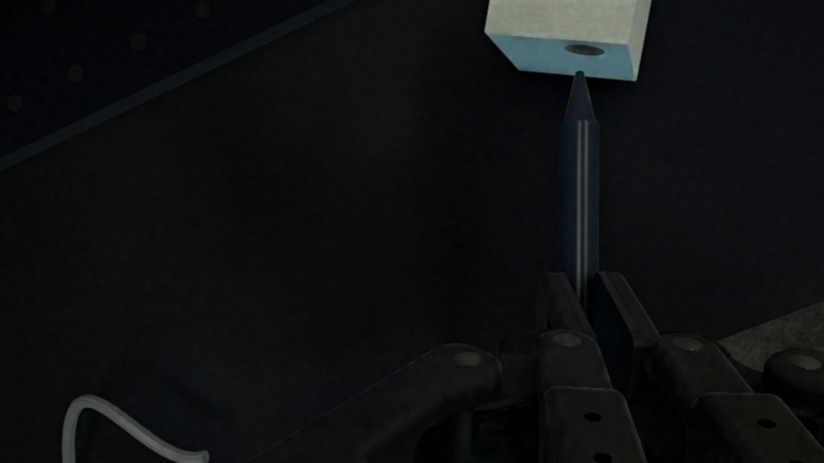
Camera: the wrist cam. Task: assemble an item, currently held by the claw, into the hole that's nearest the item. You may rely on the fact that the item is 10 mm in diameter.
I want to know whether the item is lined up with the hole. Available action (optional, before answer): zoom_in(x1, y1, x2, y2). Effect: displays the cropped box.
zoom_in(490, 10, 710, 230)
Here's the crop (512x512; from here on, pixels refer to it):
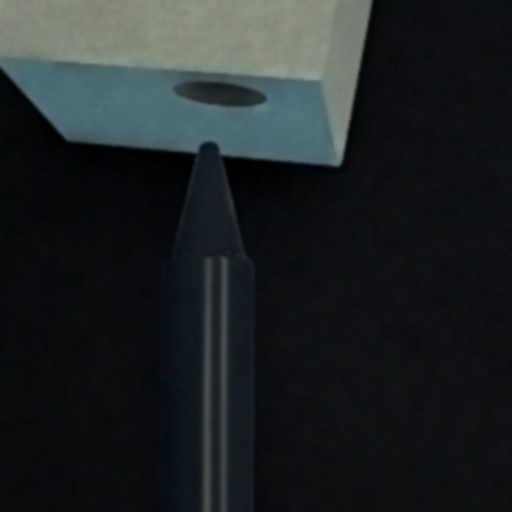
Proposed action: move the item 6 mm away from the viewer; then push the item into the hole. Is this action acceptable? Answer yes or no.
No. Tilt the item's rear end 9 deg to the left and 8 deg away from the viewer, pivoting on its leading end. Then make that move, and slide it straight in.
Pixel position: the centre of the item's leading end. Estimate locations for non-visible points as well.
(208, 143)
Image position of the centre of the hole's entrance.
(219, 94)
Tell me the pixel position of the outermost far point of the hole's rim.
(217, 105)
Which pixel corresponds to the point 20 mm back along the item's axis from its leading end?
(207, 315)
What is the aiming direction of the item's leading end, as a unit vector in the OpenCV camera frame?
[0.04, -0.99, 0.12]
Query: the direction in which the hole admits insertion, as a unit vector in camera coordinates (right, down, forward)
[0.17, -0.98, -0.06]
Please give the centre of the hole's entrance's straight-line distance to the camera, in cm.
19.5 cm
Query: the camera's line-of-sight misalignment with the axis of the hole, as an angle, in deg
76
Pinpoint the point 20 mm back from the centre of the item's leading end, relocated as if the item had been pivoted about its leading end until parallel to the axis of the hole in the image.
(177, 318)
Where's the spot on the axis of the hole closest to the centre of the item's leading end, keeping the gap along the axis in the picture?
(208, 155)
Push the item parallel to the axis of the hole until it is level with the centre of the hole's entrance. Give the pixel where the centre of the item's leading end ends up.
(220, 80)
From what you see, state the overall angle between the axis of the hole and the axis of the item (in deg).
12
